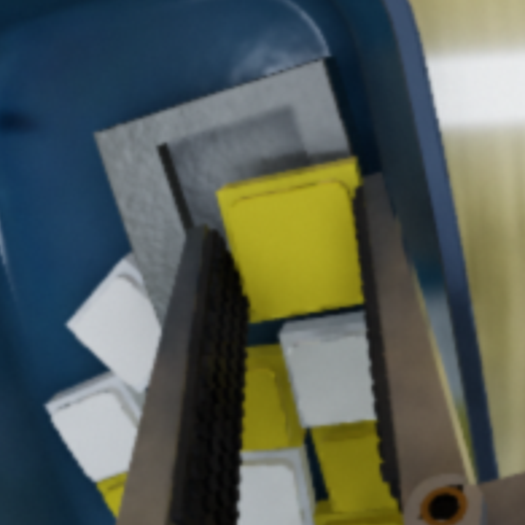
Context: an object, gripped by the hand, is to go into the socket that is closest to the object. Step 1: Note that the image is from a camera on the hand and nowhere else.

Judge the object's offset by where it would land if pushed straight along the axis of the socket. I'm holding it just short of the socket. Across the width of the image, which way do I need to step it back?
To the left.
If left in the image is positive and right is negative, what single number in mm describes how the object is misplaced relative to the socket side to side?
-17 mm
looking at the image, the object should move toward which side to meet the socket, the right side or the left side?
the left side
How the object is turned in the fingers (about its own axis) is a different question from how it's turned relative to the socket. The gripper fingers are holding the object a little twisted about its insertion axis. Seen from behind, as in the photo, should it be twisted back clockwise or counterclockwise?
Counterclockwise
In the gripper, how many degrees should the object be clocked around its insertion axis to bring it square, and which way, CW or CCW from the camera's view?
5° CCW
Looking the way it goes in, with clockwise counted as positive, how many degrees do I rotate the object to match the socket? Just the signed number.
-5
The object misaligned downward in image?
Yes
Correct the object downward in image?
No
